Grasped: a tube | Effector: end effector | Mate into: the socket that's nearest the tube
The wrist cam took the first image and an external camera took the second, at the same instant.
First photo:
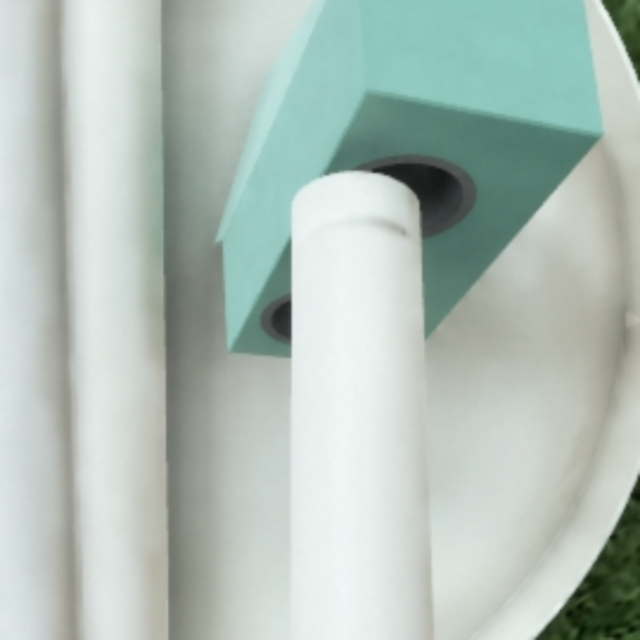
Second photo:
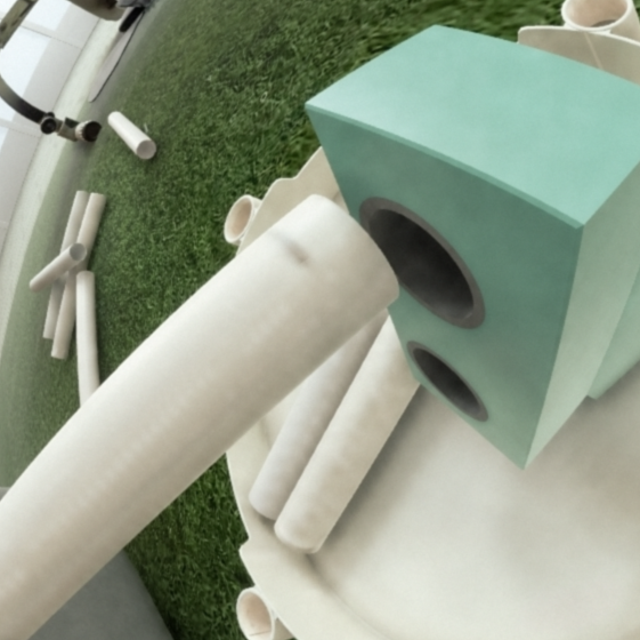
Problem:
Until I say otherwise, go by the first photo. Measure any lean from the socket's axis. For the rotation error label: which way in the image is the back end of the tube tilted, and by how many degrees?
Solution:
Left, 3°

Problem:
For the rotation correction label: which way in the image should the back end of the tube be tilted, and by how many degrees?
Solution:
Right, 3°

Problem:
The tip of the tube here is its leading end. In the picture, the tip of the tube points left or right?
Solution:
right

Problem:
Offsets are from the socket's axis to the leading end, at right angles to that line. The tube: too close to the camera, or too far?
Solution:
Too close

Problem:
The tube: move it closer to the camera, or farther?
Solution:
Farther

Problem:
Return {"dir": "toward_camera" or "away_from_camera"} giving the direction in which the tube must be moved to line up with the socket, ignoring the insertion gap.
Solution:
{"dir": "away_from_camera"}

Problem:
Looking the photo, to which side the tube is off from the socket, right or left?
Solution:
Left

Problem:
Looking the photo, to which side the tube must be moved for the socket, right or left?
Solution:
Right
